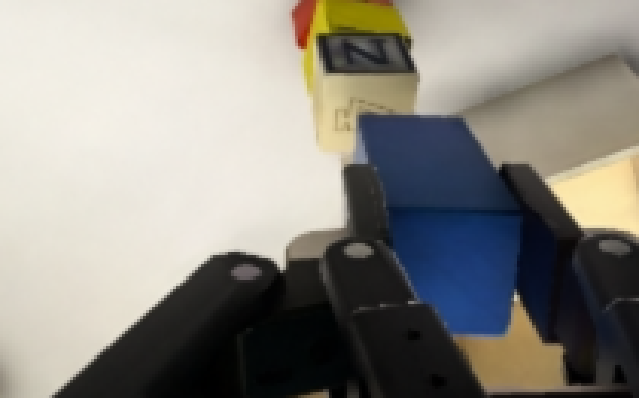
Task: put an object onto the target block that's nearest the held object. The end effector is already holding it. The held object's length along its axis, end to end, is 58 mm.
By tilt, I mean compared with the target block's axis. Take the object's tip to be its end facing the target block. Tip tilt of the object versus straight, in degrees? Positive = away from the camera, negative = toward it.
+14°
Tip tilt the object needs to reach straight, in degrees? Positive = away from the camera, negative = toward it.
-14°
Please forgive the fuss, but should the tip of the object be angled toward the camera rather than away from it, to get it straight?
Yes
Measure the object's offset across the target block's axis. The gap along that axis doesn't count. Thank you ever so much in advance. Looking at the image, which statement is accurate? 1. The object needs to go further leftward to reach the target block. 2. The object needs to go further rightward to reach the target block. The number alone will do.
1
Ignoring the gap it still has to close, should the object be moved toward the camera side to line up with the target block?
No
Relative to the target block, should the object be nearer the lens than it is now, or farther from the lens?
Farther
